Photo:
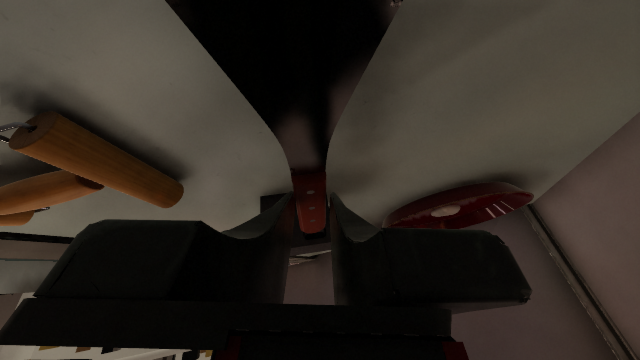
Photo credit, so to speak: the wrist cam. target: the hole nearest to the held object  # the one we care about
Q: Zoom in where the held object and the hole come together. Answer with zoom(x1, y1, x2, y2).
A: zoom(280, 180, 380, 280)
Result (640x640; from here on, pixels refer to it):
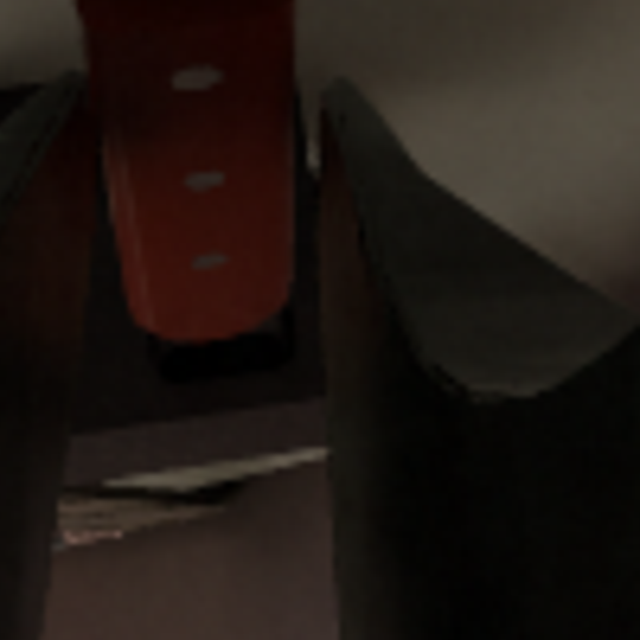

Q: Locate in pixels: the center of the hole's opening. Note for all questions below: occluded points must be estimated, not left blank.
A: [221, 333]

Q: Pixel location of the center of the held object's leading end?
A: [208, 297]

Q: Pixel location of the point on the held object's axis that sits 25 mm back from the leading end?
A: [205, 250]

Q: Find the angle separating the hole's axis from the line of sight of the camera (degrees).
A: 14°

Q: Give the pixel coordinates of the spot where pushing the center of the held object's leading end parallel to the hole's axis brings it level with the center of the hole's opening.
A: [214, 349]

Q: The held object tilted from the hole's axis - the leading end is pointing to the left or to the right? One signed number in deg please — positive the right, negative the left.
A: -1

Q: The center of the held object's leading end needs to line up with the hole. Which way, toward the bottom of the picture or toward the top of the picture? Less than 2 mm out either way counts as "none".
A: Up
